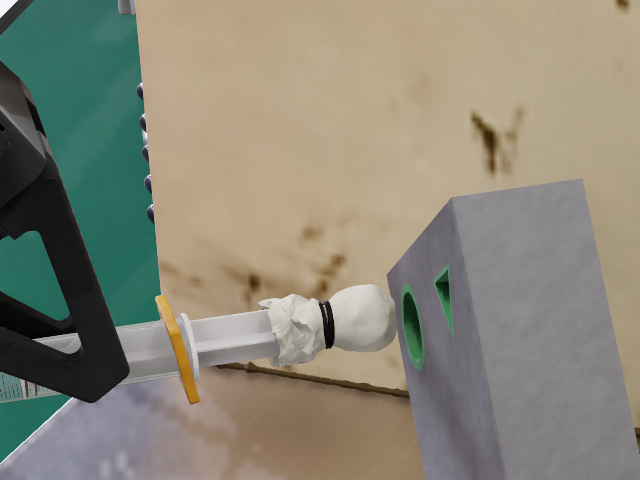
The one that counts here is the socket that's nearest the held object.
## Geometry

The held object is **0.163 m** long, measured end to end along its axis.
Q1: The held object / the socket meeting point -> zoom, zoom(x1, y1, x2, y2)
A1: zoom(140, 60, 500, 420)
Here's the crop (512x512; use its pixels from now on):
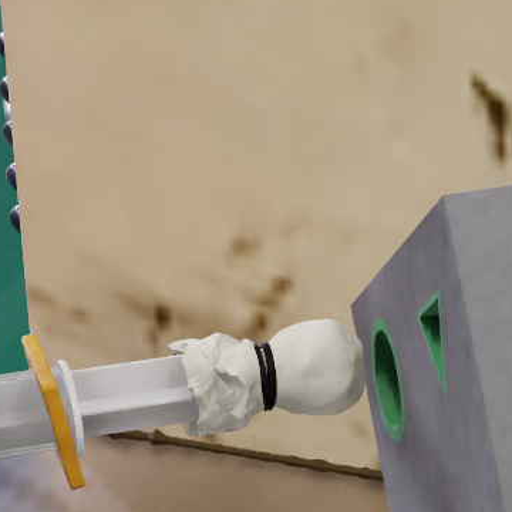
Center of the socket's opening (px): (387, 380)
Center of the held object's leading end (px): (362, 363)
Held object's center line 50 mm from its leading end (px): (115, 400)
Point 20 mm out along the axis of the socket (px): (289, 396)
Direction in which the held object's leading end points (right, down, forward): [0.97, -0.14, 0.18]
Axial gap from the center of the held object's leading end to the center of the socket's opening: 3.7 mm
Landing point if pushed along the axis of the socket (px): (380, 360)
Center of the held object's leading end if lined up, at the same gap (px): (369, 383)
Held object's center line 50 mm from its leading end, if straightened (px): (115, 401)
